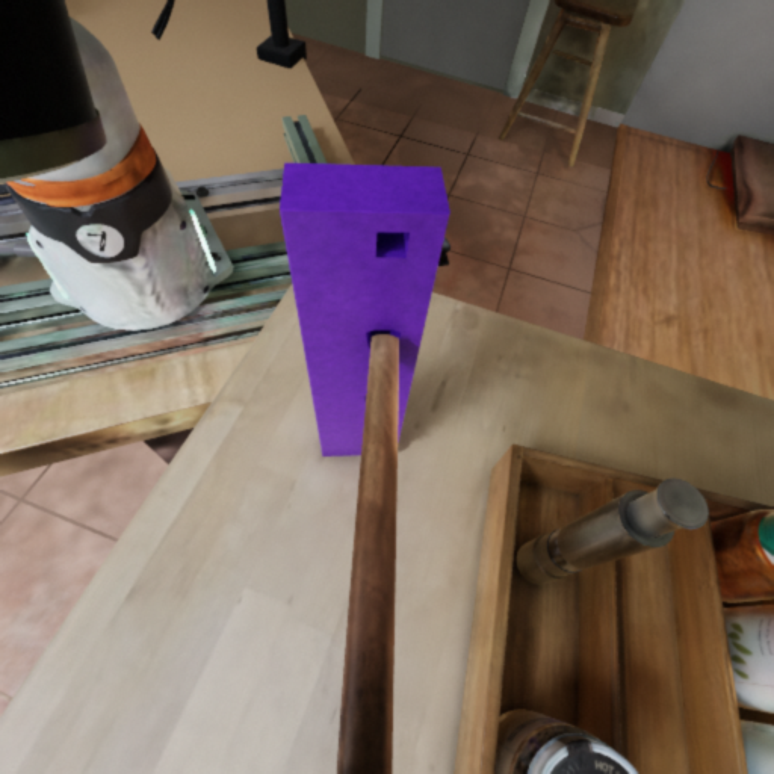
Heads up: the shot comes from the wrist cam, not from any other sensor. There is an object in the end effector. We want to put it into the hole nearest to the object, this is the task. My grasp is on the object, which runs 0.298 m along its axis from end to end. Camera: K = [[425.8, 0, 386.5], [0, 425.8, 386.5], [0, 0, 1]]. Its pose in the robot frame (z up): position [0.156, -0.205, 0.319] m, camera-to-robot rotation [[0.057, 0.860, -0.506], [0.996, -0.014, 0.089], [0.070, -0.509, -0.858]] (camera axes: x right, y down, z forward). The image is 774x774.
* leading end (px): (384, 342)

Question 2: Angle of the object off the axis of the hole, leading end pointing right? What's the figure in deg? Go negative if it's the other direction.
5

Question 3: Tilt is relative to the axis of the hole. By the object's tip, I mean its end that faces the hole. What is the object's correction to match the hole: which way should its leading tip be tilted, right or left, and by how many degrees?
Left, 5 degrees
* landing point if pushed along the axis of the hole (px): (384, 337)
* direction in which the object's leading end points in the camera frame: [0.04, -0.86, 0.51]

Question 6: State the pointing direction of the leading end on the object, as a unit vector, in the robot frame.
[-1.00, 0.09, 0.00]
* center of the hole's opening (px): (383, 340)

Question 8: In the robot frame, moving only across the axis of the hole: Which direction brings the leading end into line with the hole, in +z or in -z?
-z
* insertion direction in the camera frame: [-0.06, -0.86, 0.51]

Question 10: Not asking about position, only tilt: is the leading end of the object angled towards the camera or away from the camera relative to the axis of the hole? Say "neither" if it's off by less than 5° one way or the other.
neither

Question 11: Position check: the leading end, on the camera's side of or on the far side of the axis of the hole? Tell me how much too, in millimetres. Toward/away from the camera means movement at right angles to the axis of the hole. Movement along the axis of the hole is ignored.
camera's side, 2 mm

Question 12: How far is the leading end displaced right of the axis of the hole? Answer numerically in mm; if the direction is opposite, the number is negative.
1

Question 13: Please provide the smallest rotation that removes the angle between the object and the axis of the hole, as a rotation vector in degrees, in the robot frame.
[0, 0, 5]
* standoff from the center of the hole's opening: 3 mm
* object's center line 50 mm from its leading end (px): (379, 438)
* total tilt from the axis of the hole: 5°
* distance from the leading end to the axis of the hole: 3 mm
